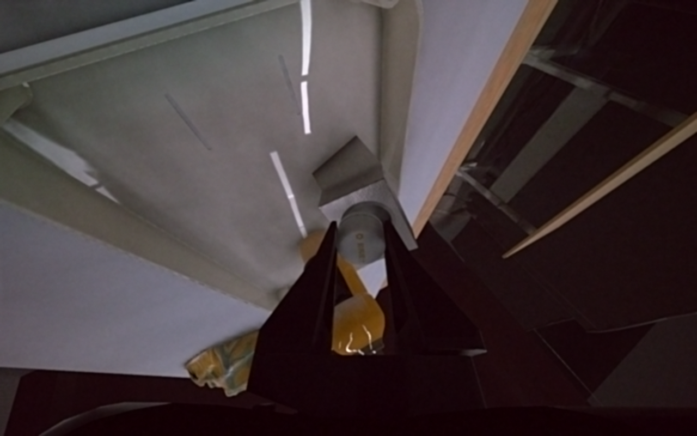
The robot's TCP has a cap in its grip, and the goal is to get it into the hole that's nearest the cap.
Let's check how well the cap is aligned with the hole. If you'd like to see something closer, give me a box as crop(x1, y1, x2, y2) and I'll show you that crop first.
crop(310, 150, 420, 260)
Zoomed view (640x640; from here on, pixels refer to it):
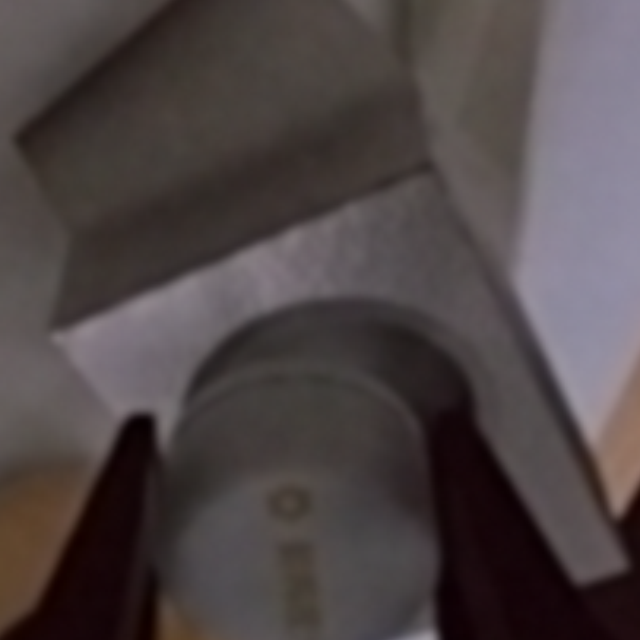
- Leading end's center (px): [293, 469]
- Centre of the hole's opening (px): [339, 429]
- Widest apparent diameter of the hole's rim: 278 px
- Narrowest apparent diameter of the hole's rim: 212 px
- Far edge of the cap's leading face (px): [299, 569]
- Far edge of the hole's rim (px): [342, 528]
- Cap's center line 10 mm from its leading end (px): [296, 521]
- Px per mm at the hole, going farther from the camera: 5.8
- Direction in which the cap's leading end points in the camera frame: [0.01, -0.54, 0.84]
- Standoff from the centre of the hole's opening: 16 mm
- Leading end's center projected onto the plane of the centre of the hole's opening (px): [291, 383]
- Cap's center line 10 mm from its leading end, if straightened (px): [294, 528]
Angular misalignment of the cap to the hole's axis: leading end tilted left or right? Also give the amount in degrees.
1.1° left
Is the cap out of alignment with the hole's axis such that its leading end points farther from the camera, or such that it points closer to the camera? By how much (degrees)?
5.5° farther
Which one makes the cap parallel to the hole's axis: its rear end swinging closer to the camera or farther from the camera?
Farther
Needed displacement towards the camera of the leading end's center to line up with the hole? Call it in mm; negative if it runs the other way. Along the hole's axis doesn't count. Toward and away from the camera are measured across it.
-8
